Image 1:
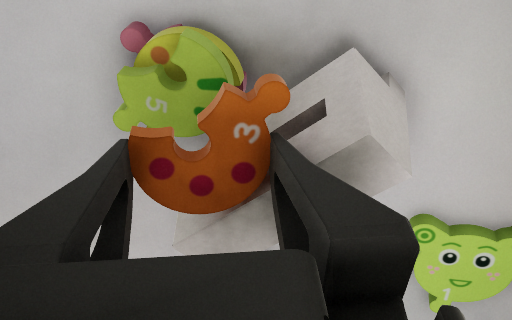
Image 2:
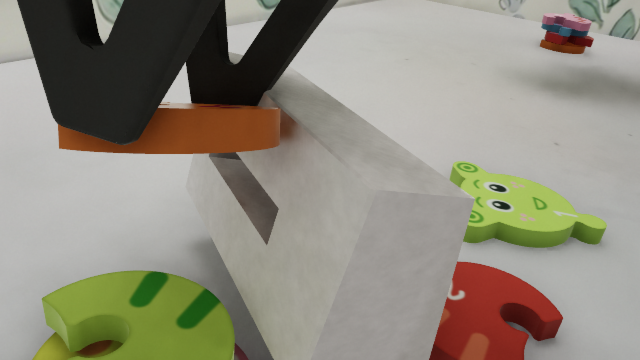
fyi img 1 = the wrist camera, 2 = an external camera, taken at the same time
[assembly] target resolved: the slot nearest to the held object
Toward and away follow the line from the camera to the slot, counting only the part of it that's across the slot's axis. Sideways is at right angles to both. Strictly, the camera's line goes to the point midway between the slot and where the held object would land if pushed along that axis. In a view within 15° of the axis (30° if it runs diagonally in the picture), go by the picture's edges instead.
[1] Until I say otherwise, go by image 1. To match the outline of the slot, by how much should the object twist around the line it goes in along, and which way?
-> Clockwise, 18°.

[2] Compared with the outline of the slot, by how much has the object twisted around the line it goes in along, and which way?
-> Anticlockwise, 18°.

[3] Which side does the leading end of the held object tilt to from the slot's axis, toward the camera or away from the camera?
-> Toward

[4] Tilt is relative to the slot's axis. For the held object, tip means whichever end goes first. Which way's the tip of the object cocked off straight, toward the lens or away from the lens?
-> Toward

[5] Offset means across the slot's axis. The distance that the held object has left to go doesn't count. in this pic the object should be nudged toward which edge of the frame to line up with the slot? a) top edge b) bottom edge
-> a

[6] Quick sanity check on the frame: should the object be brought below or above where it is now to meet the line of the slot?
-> Above

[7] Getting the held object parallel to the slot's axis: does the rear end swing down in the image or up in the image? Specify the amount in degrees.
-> Down, 10 degrees

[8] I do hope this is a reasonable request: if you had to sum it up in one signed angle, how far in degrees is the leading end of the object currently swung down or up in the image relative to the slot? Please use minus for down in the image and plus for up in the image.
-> -10°

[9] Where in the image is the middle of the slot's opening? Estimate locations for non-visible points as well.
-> (272, 139)

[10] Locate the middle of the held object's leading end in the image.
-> (242, 195)

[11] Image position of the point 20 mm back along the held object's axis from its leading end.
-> (208, 157)

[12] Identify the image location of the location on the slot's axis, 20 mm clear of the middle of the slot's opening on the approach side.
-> (237, 109)

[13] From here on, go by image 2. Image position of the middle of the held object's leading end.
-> (274, 124)

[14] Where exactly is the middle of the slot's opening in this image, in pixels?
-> (238, 178)

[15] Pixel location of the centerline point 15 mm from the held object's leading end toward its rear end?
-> (210, 123)

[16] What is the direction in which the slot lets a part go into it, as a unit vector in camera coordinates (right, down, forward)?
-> [0.84, 0.08, 0.53]

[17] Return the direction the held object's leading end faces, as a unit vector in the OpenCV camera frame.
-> [0.92, -0.03, 0.39]

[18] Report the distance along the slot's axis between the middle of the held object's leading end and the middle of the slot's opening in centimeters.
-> 0.1 cm

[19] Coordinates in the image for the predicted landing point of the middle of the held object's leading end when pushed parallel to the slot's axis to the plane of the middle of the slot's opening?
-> (279, 125)

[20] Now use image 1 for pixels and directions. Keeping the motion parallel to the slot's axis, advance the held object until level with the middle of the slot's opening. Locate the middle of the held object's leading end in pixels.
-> (244, 197)

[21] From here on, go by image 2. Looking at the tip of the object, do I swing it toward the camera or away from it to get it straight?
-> Away

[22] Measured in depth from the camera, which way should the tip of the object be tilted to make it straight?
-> Away from the camera

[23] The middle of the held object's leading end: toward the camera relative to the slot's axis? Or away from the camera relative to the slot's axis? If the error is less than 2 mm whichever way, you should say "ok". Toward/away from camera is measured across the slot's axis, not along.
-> Toward

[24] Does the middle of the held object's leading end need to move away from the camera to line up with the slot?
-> Yes
